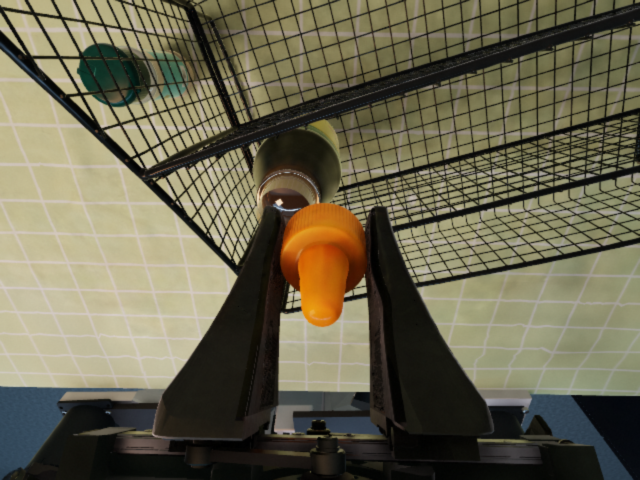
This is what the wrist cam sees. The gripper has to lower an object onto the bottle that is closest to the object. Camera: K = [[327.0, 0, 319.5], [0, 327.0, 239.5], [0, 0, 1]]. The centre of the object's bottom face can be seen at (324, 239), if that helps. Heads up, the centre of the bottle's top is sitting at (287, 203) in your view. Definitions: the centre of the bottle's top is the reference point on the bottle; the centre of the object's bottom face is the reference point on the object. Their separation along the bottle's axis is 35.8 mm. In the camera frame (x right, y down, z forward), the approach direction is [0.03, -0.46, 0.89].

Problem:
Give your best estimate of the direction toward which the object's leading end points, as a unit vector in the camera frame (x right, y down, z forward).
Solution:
[0.03, -0.48, 0.88]
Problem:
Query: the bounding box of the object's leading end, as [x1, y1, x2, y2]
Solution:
[284, 202, 364, 273]
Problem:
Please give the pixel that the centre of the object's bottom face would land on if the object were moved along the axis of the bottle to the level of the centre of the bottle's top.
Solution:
(325, 206)
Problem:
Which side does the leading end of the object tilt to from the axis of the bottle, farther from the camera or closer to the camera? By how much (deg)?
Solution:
Closer, 1 degree
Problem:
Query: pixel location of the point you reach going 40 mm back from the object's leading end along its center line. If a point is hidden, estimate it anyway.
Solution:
(322, 307)
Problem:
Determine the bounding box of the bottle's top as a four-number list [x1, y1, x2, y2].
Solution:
[261, 177, 314, 227]
